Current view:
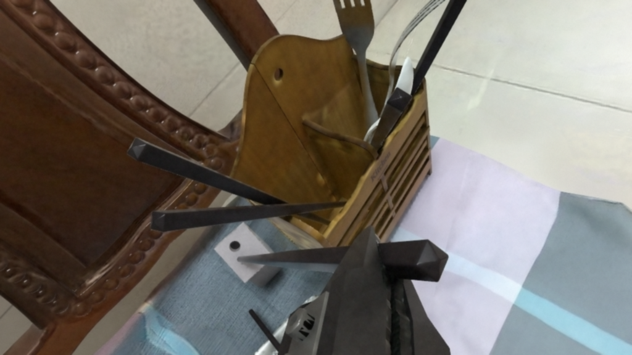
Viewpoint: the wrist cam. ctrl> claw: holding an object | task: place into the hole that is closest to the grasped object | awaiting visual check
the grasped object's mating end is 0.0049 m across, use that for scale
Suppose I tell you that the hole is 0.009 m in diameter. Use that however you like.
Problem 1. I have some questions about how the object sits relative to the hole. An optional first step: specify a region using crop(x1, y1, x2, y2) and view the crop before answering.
crop(190, 220, 290, 320)
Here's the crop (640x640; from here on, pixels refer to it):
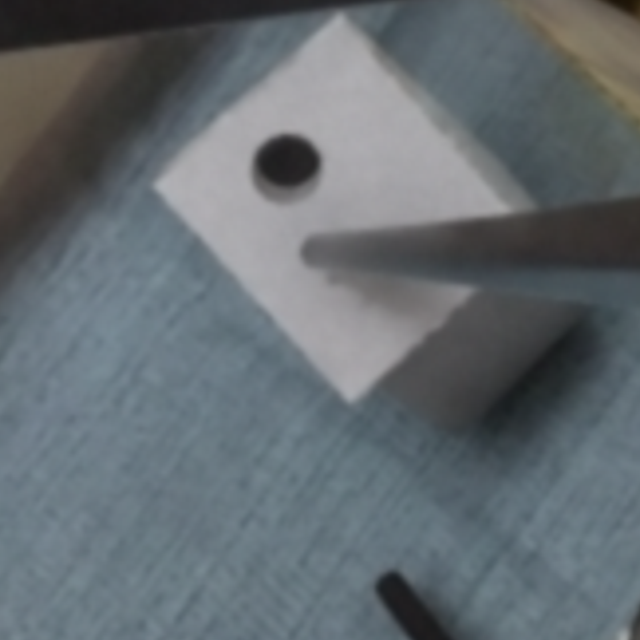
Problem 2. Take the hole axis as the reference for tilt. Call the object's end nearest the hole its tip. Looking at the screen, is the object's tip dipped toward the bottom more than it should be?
Yes
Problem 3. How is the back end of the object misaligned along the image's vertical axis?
Tilted up
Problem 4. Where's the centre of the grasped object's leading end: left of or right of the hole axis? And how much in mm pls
right, 4.0 mm
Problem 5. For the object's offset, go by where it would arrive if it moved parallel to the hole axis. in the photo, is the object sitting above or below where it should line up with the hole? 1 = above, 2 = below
2
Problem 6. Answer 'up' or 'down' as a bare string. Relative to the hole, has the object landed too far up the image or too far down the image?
down
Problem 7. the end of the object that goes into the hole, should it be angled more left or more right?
right
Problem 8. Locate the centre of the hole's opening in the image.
(286, 169)
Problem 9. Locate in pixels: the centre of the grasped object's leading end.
(316, 251)
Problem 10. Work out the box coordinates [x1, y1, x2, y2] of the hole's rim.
[251, 134, 322, 204]
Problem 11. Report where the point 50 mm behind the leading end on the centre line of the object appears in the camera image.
(395, 251)
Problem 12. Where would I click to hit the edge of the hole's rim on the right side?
(322, 168)
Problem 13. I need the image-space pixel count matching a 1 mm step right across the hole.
7.8
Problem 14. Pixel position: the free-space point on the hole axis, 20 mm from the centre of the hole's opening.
(284, 185)
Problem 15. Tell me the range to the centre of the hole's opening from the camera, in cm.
31.1 cm
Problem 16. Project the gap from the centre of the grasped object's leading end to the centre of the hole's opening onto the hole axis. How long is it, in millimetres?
Can't tell exactly from nearly end-on: probably 0 to 11 mm. A side view would settle it.
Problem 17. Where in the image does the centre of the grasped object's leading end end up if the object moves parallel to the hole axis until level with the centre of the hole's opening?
(316, 247)
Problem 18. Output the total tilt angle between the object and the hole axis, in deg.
12°
